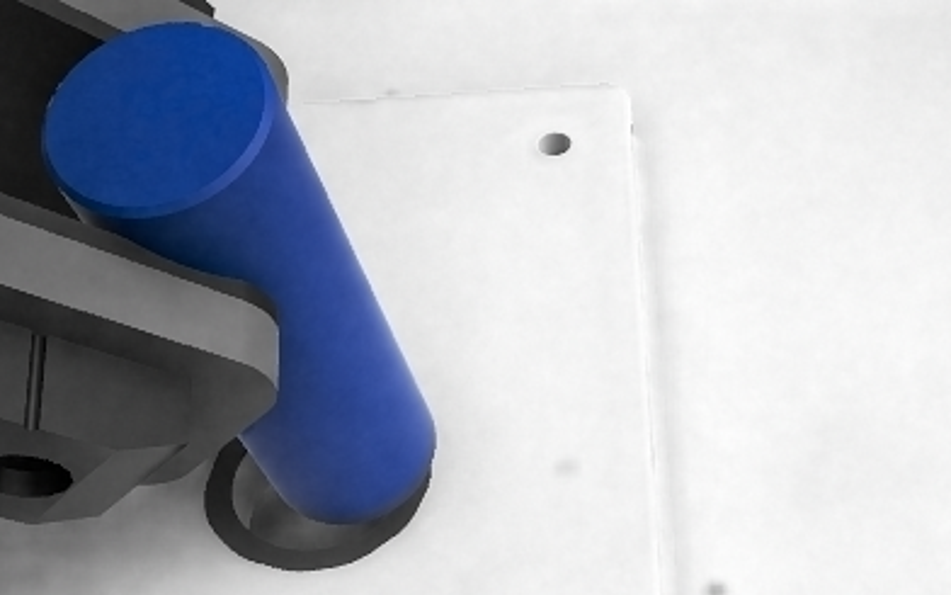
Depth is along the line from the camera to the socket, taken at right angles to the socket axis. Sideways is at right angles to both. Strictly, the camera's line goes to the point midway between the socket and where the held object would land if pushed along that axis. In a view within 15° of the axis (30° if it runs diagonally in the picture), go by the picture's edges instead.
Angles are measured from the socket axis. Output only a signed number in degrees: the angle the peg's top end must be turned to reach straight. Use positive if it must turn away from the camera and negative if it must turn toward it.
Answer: 9

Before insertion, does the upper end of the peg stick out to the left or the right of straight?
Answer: left

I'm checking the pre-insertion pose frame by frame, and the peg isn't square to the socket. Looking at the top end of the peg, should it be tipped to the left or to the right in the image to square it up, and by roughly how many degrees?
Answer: To the right, about 7°

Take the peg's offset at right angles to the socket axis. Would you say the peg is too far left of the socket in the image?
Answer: No

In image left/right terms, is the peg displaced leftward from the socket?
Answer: No
